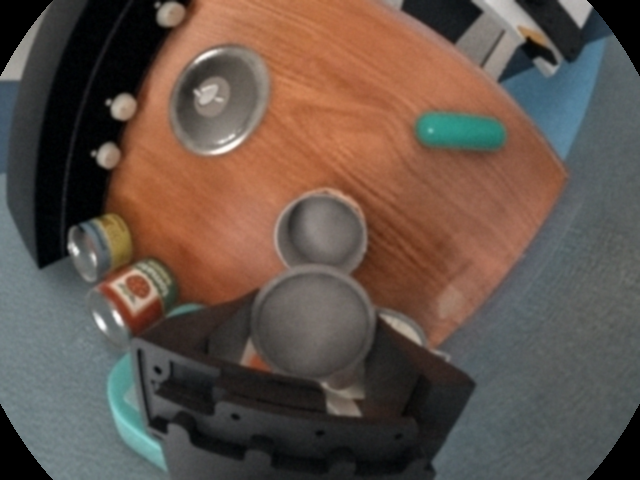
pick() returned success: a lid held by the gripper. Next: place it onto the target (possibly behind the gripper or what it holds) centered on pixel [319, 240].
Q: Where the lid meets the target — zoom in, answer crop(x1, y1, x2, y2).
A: crop(140, 160, 450, 470)
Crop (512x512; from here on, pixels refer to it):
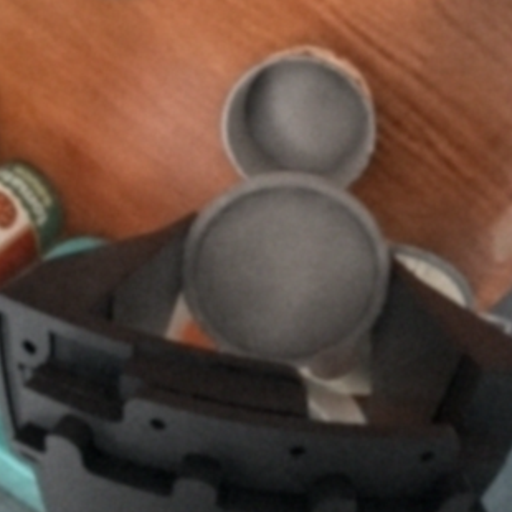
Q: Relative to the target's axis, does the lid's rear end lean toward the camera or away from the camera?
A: toward
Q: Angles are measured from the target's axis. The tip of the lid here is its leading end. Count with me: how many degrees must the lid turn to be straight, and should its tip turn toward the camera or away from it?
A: 21 degrees, toward the camera.
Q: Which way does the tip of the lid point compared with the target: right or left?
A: Left
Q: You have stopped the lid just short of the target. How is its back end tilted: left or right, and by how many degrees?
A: Right, 5°
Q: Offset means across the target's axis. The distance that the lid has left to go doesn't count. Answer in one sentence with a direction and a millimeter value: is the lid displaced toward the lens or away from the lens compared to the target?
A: It is displaced 32 mm away from the lens.
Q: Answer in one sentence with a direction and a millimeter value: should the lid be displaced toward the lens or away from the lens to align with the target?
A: It should be displaced 32 mm toward the lens.
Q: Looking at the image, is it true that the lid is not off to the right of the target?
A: No
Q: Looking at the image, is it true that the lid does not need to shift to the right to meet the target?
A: Yes
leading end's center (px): [285, 271]
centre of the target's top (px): [296, 133]
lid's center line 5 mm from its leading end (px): [285, 276]
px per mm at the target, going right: 2.5
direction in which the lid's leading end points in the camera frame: [-0.05, 0.02, 1.00]
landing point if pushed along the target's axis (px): [302, 208]
